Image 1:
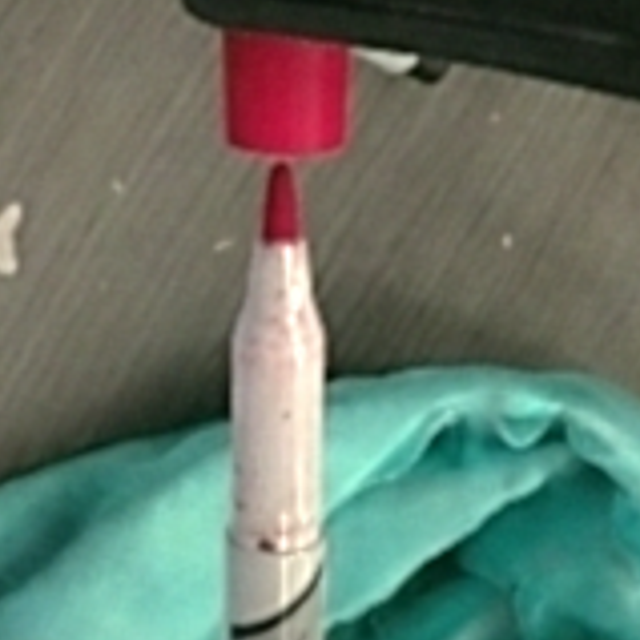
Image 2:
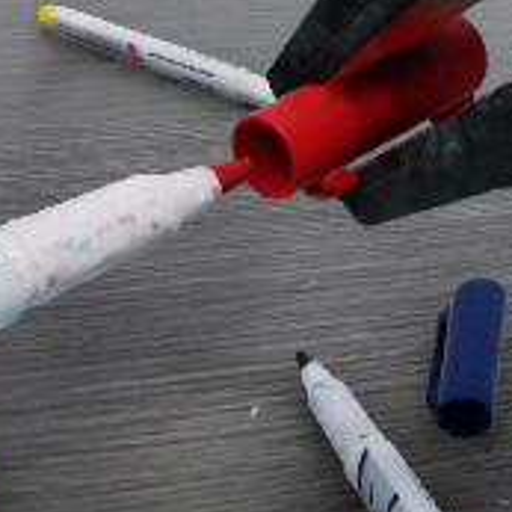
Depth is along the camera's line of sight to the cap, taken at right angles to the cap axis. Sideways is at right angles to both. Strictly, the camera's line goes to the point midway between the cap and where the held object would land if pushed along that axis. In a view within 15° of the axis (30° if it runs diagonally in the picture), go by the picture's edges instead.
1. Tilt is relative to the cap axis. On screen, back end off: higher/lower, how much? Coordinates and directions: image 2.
Higher, 4°
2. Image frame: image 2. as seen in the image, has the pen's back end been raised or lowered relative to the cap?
it's been raised.
